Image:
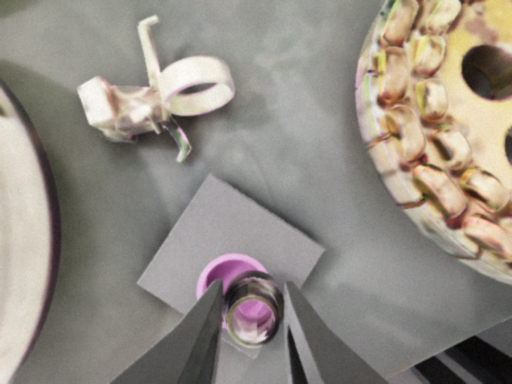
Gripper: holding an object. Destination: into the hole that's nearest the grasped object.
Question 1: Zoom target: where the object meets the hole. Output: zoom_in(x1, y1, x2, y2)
zoom_in(180, 200, 340, 360)
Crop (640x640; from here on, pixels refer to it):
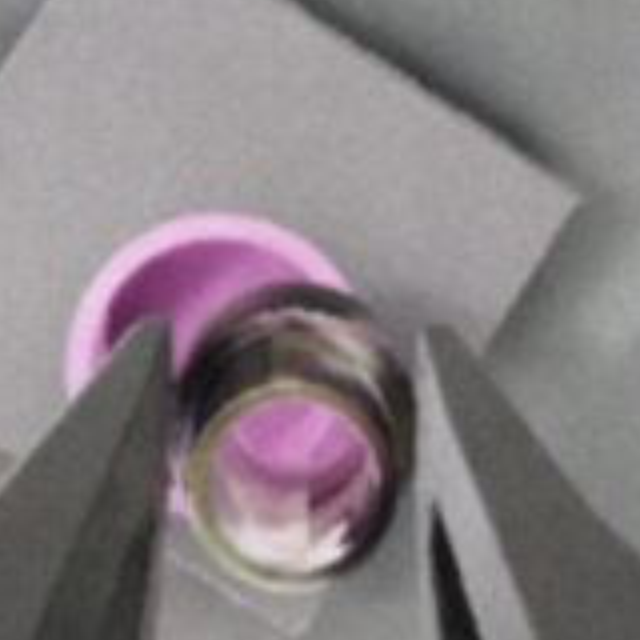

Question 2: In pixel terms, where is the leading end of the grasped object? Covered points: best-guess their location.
(293, 397)

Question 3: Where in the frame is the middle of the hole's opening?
(218, 365)

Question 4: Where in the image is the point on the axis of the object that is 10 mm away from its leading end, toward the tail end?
(293, 440)

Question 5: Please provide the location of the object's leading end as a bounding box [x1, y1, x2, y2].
[175, 279, 412, 515]

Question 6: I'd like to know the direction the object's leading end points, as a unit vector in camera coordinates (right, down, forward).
[0.00, -0.01, 1.00]

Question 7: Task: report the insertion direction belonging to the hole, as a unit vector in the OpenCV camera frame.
[-0.03, 0.02, 1.00]

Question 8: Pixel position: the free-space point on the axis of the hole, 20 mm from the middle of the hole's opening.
(207, 436)

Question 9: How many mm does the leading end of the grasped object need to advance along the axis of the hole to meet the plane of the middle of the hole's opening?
14.8 mm

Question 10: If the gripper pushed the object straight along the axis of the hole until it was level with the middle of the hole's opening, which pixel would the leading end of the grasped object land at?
(291, 350)

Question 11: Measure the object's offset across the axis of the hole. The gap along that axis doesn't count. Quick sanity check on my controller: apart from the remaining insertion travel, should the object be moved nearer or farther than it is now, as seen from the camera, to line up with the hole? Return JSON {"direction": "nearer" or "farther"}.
{"direction": "farther"}

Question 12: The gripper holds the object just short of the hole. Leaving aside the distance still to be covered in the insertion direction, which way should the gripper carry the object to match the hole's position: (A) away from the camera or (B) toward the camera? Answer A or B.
A
